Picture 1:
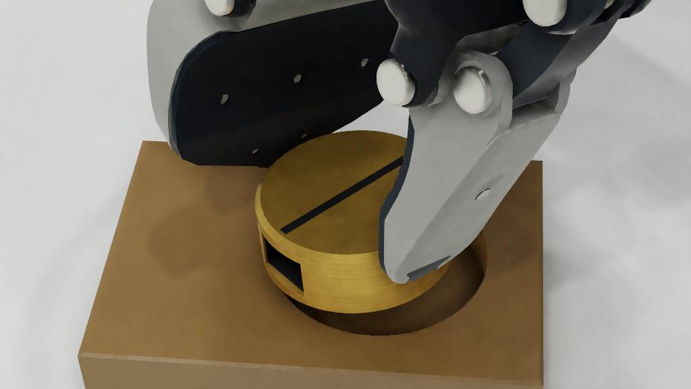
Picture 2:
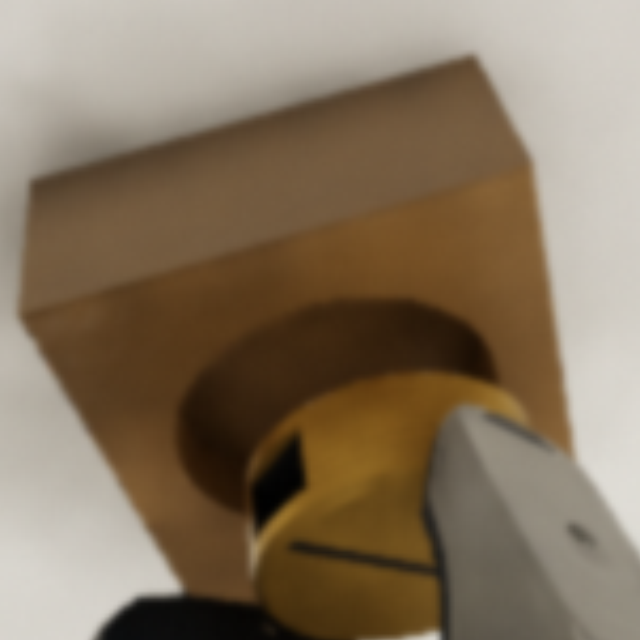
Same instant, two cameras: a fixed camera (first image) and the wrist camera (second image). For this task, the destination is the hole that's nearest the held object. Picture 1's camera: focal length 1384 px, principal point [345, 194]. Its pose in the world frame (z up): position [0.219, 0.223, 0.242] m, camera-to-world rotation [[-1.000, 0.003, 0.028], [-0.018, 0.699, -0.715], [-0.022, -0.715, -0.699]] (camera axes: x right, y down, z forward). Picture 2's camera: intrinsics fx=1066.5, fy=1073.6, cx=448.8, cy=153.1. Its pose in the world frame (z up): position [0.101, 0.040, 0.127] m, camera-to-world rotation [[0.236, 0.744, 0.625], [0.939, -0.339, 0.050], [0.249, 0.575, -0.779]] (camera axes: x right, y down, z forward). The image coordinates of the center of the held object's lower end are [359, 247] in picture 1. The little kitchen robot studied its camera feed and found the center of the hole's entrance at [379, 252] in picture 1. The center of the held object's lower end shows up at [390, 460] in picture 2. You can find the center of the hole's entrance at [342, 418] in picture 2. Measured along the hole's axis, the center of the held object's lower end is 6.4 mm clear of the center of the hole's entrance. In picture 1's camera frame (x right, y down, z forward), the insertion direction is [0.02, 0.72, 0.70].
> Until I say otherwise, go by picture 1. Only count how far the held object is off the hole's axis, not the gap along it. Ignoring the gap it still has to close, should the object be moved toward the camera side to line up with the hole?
No
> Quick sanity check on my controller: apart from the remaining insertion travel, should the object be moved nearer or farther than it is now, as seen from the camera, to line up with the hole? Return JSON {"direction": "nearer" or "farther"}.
{"direction": "farther"}
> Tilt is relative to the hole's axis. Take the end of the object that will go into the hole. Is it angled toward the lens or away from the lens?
Toward the lens
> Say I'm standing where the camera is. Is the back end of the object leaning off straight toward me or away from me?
Away
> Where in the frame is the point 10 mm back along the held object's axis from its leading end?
[355, 211]
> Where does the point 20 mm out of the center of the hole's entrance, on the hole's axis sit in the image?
[379, 184]
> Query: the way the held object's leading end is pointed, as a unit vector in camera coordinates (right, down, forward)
[0.07, 0.75, 0.66]
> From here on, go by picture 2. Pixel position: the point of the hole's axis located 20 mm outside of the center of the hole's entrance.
[369, 541]
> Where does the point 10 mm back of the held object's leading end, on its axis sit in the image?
[403, 525]
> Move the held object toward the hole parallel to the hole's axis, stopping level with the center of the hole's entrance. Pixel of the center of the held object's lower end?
[381, 425]
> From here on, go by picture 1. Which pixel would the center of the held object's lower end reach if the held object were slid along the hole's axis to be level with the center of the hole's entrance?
[359, 268]
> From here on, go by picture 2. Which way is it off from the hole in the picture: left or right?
Right
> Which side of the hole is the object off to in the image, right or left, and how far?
Right, 5 mm
